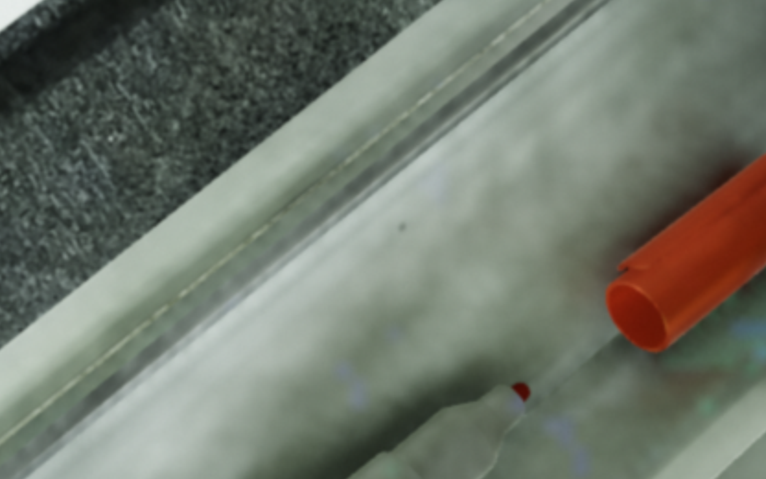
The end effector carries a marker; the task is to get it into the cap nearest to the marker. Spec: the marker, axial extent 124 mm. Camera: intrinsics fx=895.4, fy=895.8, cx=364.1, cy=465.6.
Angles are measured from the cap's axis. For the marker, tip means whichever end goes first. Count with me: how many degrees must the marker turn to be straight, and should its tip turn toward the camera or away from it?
6 degrees, toward the camera.
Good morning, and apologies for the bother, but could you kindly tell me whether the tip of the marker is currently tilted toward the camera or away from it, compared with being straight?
Away
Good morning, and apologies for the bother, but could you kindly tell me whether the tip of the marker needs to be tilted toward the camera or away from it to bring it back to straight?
Toward
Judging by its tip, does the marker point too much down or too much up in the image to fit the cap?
up
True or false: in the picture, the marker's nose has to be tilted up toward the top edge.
False
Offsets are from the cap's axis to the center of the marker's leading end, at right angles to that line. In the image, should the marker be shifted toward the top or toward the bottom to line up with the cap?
Toward the bottom
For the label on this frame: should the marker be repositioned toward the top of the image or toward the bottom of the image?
Bottom
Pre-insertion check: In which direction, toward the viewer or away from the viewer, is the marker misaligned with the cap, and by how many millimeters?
Away from the viewer, 2.2 mm
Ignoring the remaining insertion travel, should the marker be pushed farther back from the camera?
No.
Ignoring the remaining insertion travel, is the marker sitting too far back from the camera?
Yes.
